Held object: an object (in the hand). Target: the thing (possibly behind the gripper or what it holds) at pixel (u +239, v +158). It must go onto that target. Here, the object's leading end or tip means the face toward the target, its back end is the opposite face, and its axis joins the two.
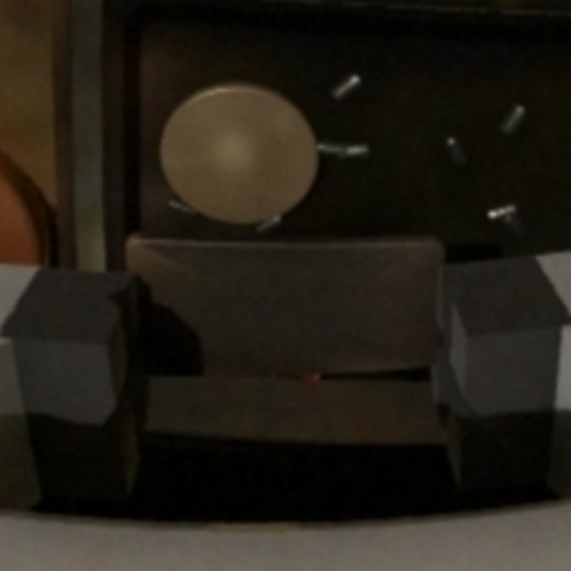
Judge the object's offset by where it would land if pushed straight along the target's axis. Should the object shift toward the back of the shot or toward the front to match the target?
Toward the front

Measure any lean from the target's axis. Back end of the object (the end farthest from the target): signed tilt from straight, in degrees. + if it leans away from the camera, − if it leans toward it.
-8°

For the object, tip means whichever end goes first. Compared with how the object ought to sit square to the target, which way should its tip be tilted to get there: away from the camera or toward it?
Toward it

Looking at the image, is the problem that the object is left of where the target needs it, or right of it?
It's right of it.
